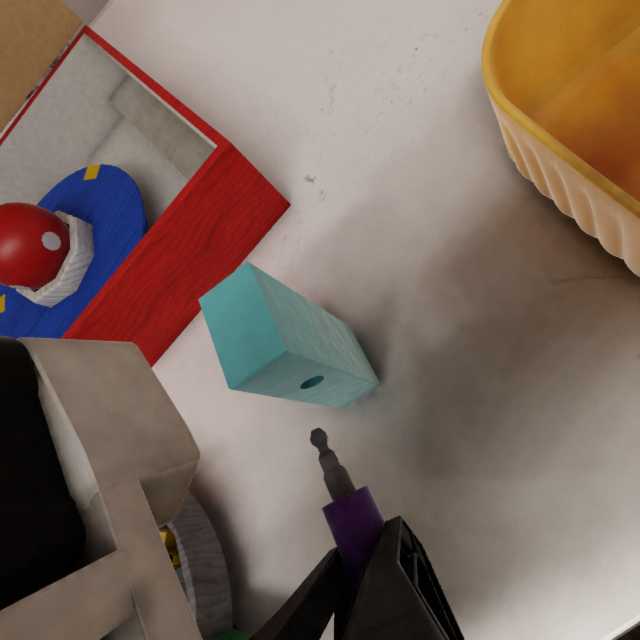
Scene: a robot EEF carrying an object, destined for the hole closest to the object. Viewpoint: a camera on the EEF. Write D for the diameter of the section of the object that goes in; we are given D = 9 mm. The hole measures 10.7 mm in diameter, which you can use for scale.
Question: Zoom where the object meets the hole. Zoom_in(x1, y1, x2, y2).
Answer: zoom_in(180, 320, 390, 530)
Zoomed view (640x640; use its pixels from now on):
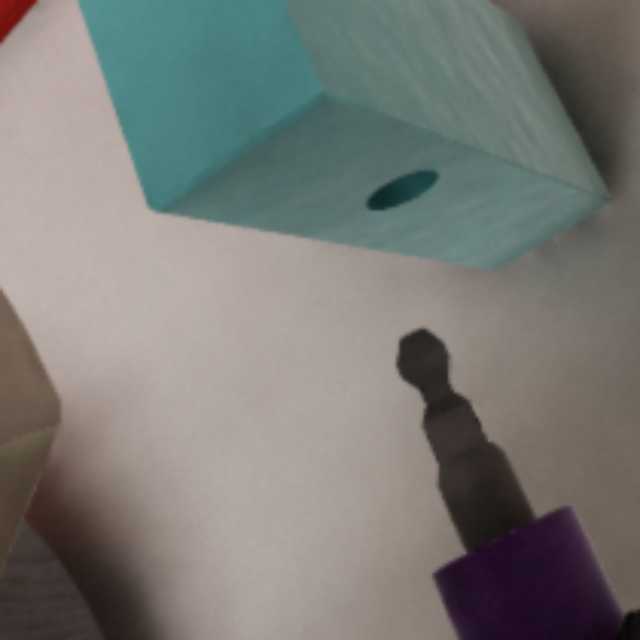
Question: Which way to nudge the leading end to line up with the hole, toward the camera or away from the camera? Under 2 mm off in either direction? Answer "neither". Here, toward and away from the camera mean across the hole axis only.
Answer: Away
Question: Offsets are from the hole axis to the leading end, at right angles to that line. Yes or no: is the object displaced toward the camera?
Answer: Yes
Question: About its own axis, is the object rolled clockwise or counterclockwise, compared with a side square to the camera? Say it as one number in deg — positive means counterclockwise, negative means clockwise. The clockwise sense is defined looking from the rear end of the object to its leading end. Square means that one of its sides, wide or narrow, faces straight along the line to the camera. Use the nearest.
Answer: 3
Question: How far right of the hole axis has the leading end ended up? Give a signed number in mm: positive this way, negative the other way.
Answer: -6
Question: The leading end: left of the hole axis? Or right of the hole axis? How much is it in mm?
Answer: Left, 6 mm
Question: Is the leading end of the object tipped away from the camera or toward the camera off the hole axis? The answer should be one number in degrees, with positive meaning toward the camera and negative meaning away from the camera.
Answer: 3
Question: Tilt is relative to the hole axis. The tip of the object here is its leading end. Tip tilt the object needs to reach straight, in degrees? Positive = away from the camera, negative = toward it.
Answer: +3°
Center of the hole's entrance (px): (402, 190)
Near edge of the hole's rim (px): (397, 177)
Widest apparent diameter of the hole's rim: 79 px
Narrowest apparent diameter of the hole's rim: 26 px
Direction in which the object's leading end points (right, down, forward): [-0.41, -0.82, 0.39]
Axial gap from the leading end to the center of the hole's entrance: 20 mm
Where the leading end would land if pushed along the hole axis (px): (351, 190)
